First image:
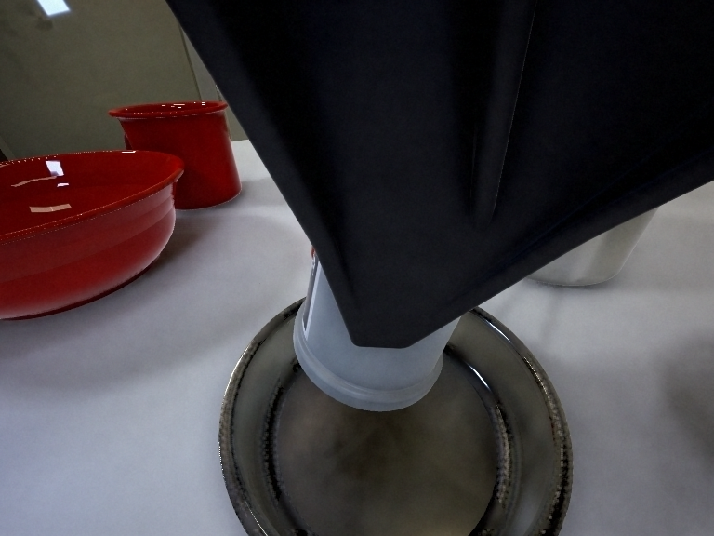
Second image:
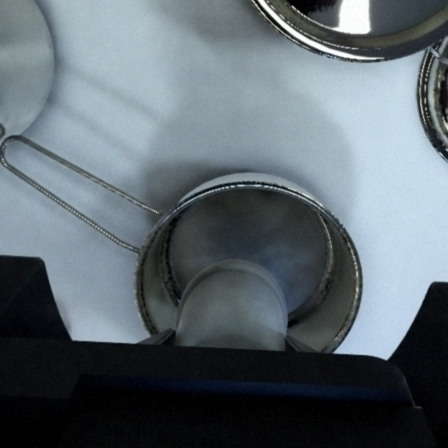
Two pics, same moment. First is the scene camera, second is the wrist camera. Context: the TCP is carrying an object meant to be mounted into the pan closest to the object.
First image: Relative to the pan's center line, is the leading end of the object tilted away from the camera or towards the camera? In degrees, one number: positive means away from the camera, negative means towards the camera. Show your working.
If it were straight, the object would be seen about 41° from end-on
It's seen about 40° from end-on
Its rear end leans 41 - 40 = 1° towards the camera, so its leading end points away from the camera
Answer: +1
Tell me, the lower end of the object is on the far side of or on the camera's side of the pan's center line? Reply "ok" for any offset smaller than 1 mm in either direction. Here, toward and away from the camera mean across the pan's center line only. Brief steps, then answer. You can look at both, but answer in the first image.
The first image: leading end at [366, 341], pan at [386, 374]
The second image: leading end at [232, 315], pan at [248, 289]
Let g be the gap along the axis, d the offset away from the first image's camera, and s the offset to the right in the first image
s ≈ -6.7 mm
In the first image it looks 9.2 mm out along the axis: 0.57 g + 0.82 d + 0.05 s = 9.2
In the second image it looks -6.8 mm across the axis (right is positive): -1.0 d - 0.06 s = -6.8
Solving: g = 6.4 mm, d = 7.2 mm
Answer: Far side
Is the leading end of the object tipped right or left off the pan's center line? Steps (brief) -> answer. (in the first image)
Leading end at [366, 341]
10 mm back along its center line: [373, 320]
If it were straight, that would be at [366, 319]
The difference has a component of 7.2 px right
At about 3.32 px/mm, that's 7.2 / 3.32 = 2.2 mm
Its rear end leans asin(2.2 / 10) = 13° that way, so its leading end points left
Answer: Left
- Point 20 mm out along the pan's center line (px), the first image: [389, 329]
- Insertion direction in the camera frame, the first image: [0.02, 0.82, 0.57]
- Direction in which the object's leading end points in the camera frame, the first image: [-0.19, 0.78, 0.60]
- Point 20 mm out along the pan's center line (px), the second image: [248, 323]
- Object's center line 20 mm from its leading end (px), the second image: [231, 341]
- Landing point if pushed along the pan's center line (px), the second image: [233, 304]
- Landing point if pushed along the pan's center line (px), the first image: [366, 354]
